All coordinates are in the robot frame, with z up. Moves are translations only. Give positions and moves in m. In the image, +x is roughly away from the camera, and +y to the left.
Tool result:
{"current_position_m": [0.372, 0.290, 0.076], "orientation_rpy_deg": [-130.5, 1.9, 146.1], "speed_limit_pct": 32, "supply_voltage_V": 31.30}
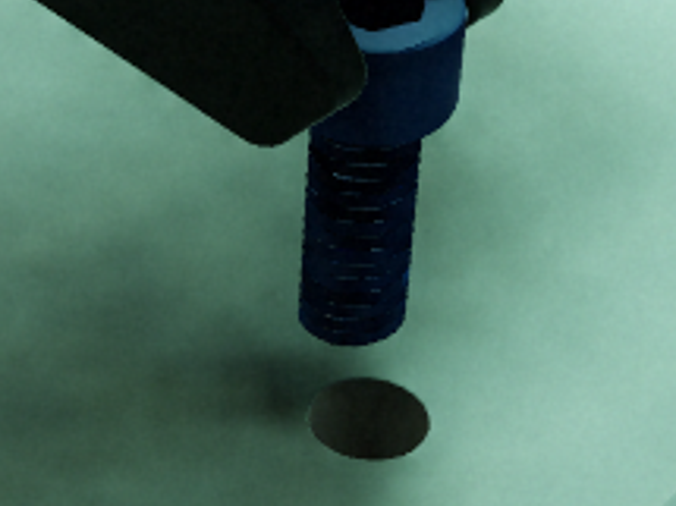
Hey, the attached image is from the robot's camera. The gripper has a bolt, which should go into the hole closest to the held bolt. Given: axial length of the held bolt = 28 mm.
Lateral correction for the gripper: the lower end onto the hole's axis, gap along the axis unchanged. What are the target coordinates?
[0.367, 0.288, 0.076]
